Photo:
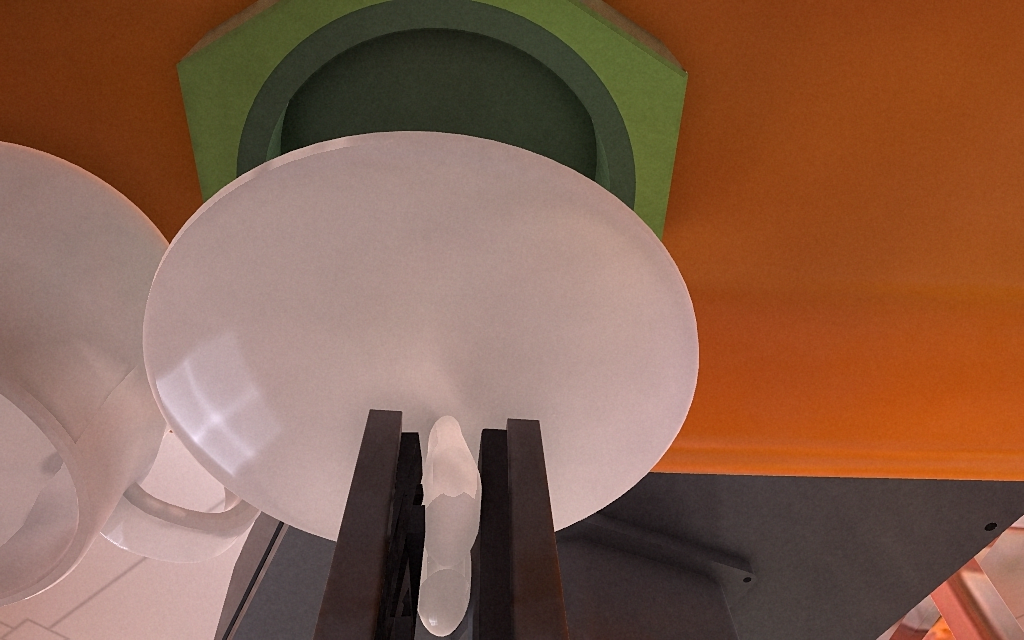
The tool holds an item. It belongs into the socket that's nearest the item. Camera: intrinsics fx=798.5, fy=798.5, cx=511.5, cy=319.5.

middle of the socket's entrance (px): (439, 204)
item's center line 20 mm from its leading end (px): (419, 486)
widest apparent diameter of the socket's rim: 346 px
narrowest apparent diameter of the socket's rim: 313 px
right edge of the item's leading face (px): (689, 386)
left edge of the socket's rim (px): (264, 195)
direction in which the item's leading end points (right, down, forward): [-0.03, -0.63, 0.78]
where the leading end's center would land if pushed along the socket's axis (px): (436, 168)
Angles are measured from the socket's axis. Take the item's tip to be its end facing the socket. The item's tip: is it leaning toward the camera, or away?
toward
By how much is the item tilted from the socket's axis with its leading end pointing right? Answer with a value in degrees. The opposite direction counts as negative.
1
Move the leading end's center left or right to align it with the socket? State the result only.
right
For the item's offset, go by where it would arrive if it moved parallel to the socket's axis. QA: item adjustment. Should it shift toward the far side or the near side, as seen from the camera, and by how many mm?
Far side, 8.5 mm
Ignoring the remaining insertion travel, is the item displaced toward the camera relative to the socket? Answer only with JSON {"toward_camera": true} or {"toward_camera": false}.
{"toward_camera": true}
